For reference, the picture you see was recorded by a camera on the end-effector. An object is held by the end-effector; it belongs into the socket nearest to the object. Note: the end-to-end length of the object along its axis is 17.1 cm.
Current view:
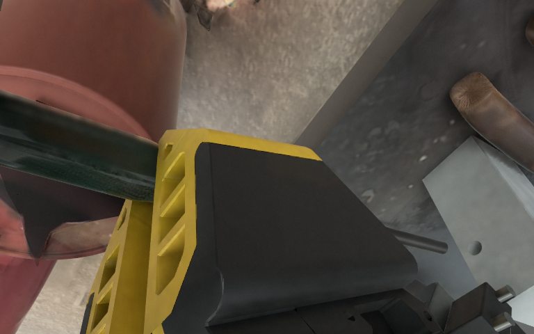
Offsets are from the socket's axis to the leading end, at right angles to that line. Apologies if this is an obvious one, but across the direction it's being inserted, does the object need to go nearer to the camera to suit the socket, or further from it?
nearer

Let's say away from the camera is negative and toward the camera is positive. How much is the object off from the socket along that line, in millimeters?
-3.9 mm

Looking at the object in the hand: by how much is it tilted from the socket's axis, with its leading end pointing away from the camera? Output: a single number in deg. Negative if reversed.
2

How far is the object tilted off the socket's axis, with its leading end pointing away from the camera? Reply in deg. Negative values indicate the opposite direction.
2

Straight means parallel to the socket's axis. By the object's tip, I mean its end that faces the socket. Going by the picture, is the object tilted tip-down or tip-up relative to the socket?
tip-up

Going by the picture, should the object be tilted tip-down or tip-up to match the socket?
tip-down

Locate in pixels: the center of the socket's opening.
(474, 248)

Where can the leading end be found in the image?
(443, 248)

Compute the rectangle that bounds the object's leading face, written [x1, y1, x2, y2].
[438, 242, 449, 254]

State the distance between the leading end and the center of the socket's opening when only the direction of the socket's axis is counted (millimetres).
11.5 mm

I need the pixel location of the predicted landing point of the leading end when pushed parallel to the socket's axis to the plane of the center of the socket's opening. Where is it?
(462, 255)

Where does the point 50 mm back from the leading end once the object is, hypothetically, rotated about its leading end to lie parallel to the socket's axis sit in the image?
(349, 209)
